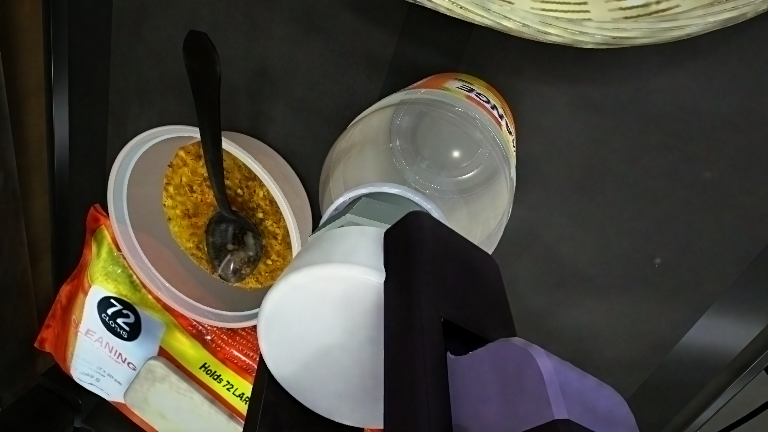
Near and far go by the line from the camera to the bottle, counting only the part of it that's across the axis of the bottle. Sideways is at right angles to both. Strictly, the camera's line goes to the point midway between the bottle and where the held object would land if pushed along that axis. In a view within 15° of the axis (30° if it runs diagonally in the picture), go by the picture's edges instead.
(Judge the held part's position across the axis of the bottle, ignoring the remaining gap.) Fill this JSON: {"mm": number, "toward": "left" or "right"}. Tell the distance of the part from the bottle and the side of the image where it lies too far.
{"mm": 4, "toward": "right"}
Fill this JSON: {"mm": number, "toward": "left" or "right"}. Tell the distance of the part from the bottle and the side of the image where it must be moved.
{"mm": 4, "toward": "left"}
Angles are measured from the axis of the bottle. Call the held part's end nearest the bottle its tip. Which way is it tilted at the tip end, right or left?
left
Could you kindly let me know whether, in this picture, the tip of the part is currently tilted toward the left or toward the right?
The tip is tilted toward the left.
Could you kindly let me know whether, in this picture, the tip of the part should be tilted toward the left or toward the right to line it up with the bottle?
The tip should be tilted toward the right.
